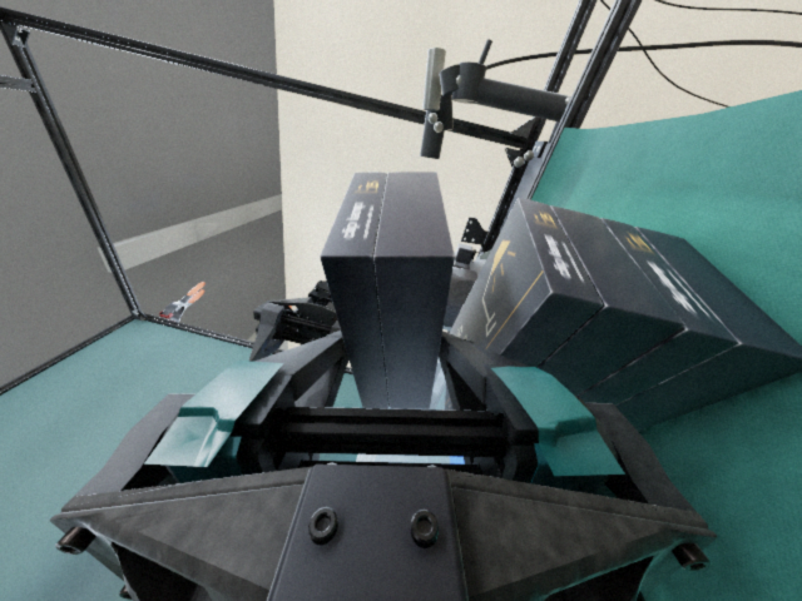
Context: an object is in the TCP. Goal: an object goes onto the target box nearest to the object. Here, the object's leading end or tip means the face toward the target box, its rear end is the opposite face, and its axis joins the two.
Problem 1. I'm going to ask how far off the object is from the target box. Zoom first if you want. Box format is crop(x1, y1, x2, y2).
crop(230, 70, 660, 500)
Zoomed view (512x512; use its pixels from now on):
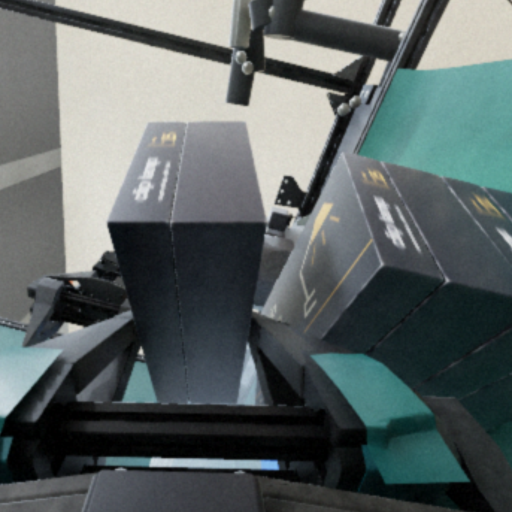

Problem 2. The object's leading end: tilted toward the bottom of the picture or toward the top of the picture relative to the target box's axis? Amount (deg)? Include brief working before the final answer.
Leading end at (241, 278)
50 mm back along its center line: (155, 277)
If it were straight, that would be at (157, 256)
The difference has a component of 20.9 px toward the bottom of the picture
At about 1.72 px/mm, that's 20.9 / 1.72 = 12.2 mm
Its rear end leans asin(12.2 / 50) = 14° that way, so its leading end points toward the top of the picture
Answer: up, 14°

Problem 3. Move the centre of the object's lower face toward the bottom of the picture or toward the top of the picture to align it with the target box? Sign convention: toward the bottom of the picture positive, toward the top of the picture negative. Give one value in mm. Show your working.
Leading end at (241, 278), target box at (292, 300)
Gap along the axis ≈ 32.2 mm
Pushed straight on, it lands at (295, 292)
Its miss has a component of 8.5 px toward the top of the picture
Scale that way ≈ 1.73 px/mm
Offset = 8.5 / 1.73 = 4.9 mm
Answer: +4.9

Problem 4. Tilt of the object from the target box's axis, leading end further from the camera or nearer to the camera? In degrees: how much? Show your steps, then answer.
If it were straight, the object would be seen about 84° from end-on
It's seen about 84° from end-on
Its rear end leans 84 - 84 = 0°
Answer: 0°

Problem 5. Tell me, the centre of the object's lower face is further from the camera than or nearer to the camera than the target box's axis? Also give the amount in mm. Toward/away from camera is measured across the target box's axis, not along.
Can't tell exactly from this view: somewhere between 5.0 mm nearer and 8.0 mm further. I'd look again from closer, or from another side.

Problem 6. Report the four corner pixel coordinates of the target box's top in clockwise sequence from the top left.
(342, 150), (380, 264), (252, 421), (260, 313)

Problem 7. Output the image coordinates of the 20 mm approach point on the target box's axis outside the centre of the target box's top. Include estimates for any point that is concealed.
(259, 291)

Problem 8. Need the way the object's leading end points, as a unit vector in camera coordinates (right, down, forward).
[1.00, 0.01, -0.03]

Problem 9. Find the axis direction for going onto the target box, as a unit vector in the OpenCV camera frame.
[0.97, 0.25, -0.02]

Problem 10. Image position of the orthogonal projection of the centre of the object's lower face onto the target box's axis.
(238, 286)
